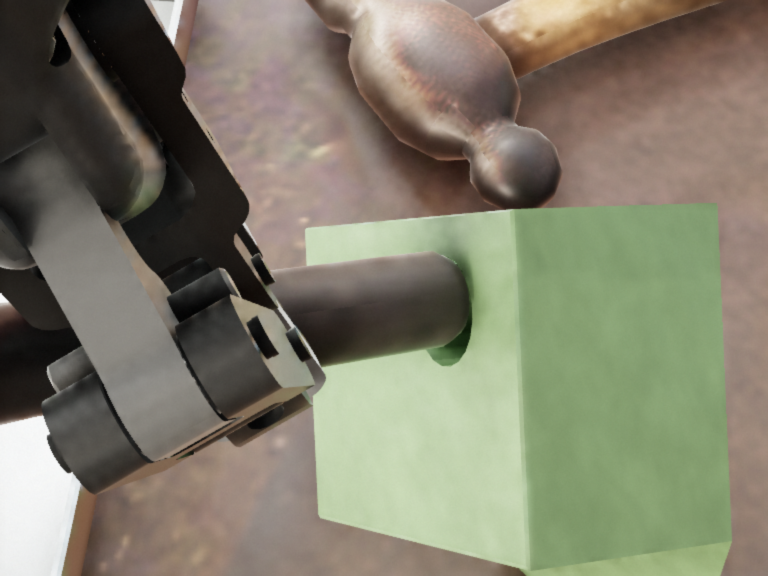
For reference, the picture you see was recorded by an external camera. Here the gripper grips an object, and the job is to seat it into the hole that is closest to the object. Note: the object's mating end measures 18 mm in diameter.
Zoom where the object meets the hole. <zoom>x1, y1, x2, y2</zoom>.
<zoom>270, 150, 540, 420</zoom>
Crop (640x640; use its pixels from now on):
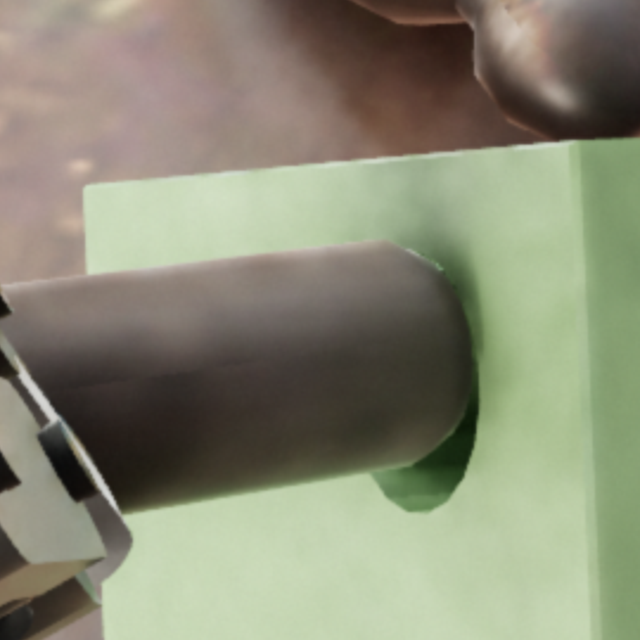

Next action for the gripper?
Tilt the object's rear end 4° toward the top of the picture and 2° away from the viewer, pivoting on its leading end. Shift the object 2.6 mm toward the bottom of the picture and 3.3 mm away from the viewer. Then slide it straight in.
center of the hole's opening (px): (411, 381)
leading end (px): (420, 348)
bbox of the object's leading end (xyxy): [364, 245, 478, 451]
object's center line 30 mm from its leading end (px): (83, 397)
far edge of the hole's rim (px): (346, 385)
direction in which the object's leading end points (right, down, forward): [0.86, -0.12, 0.50]

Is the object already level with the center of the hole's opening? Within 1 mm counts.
yes
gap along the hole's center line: 0.9 mm
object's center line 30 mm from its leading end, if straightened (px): (74, 368)
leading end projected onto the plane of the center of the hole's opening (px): (429, 347)
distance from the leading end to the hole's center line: 4.2 mm
